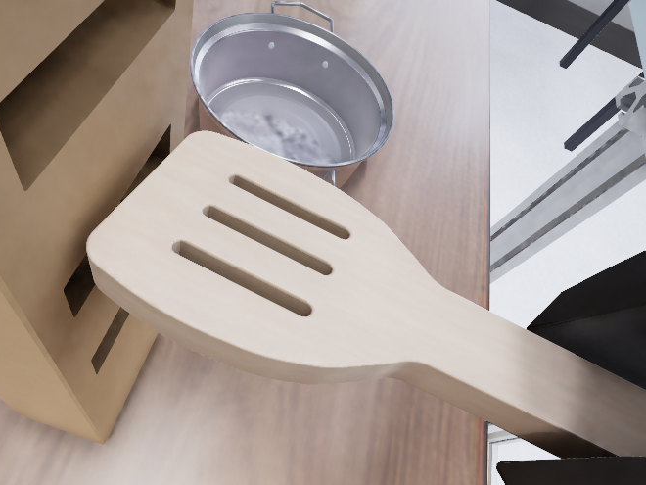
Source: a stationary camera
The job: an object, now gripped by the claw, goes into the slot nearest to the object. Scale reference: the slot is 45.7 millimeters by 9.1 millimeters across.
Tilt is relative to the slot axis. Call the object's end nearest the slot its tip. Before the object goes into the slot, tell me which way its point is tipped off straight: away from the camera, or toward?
Away
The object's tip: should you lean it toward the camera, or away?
toward
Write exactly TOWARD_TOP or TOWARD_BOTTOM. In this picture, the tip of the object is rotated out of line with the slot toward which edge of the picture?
TOWARD_TOP
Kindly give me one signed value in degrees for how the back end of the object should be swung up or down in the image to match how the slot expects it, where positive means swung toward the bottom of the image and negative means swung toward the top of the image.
-4°
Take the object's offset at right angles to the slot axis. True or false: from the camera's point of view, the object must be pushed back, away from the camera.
True
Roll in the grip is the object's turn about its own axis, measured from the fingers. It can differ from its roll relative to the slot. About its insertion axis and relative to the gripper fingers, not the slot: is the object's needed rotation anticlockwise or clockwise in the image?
anticlockwise
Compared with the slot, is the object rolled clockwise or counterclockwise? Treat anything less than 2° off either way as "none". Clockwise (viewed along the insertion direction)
Clockwise
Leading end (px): [143, 195]
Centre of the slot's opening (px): [126, 213]
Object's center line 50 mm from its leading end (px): [395, 322]
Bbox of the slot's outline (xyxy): [62, 122, 171, 318]
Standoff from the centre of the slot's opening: 4.0 mm
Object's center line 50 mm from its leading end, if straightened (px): [396, 299]
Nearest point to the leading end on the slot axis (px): [145, 221]
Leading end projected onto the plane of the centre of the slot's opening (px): [121, 186]
